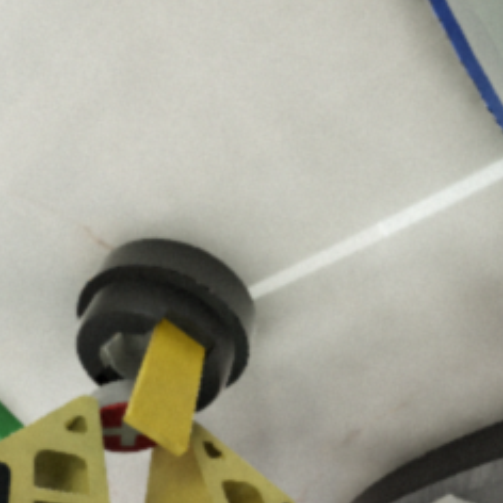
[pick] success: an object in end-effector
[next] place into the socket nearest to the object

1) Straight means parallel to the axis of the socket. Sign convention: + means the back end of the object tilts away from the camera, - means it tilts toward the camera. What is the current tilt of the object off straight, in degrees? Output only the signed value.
-8.5

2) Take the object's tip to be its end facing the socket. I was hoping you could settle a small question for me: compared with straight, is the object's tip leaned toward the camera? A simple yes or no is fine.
No

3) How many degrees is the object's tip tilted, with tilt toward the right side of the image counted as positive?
-23.6°
